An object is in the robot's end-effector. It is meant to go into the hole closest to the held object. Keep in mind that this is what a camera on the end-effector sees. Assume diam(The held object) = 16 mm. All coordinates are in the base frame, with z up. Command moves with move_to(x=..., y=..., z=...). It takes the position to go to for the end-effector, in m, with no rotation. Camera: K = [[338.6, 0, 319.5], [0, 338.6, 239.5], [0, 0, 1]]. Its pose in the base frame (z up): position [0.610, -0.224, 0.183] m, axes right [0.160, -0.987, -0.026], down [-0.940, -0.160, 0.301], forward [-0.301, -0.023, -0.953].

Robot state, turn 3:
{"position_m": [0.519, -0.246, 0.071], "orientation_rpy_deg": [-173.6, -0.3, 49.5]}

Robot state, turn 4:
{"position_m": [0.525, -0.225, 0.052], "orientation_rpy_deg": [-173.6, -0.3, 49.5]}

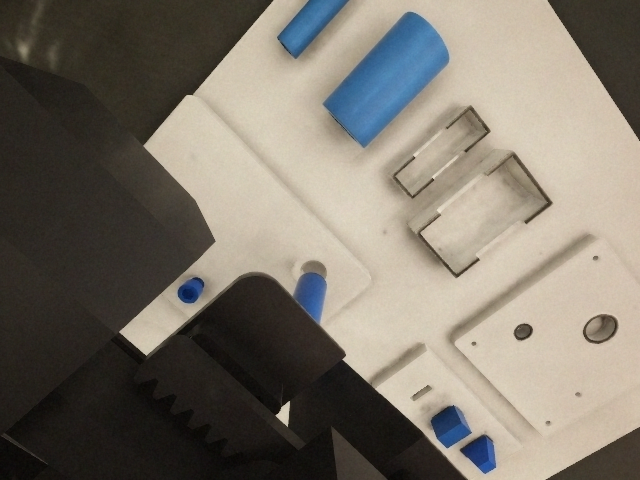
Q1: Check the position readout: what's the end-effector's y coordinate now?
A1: -0.225 m

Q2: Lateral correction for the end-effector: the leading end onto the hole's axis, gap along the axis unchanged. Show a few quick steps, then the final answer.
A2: Now at [0.525, -0.225, 0.052]
Move by [-0.006, 0.000, 0.000]
x: 0.525 - 0.006 = 0.519
y: -0.225 + 0.000 = -0.225
z: 0.052 + 0.000 = 0.052
So: move_to(x=0.519, y=-0.225, z=0.052)
